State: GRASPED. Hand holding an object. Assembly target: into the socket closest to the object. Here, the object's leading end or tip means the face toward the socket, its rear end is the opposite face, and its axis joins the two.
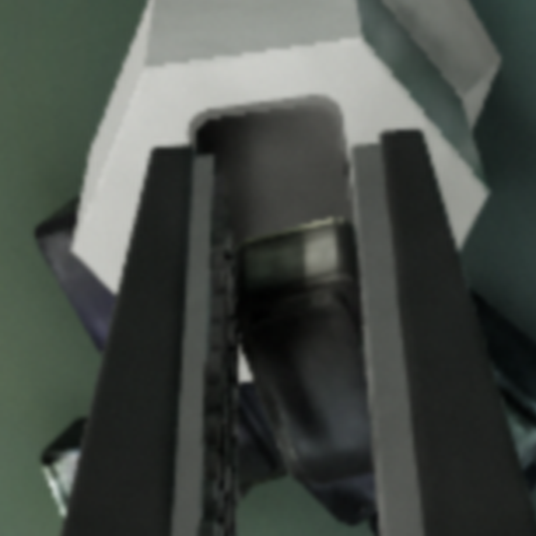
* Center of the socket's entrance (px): (280, 222)
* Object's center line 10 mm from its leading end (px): (324, 378)
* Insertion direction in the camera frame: [-0.07, -0.42, 0.91]
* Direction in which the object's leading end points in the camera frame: [-0.06, -0.52, 0.85]
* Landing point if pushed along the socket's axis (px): (315, 250)
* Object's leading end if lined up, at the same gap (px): (283, 291)
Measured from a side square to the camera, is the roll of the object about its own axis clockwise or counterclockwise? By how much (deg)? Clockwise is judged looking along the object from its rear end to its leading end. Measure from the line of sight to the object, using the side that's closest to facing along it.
Counterclockwise, 13.2°
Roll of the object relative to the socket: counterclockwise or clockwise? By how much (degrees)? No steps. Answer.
Counterclockwise, 8.0°
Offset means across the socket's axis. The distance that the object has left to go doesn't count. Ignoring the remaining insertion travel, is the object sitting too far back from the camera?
Yes.
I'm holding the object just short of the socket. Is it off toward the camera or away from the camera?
It's off away from the camera.
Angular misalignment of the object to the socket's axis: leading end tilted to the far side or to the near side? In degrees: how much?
Near side, 6.9°
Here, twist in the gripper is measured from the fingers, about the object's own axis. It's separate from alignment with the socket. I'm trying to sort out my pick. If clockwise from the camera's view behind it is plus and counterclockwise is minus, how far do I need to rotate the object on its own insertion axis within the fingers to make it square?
11.7°
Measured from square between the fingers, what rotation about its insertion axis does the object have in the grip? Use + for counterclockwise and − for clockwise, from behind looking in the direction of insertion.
11.7°
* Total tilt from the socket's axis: 6.9°
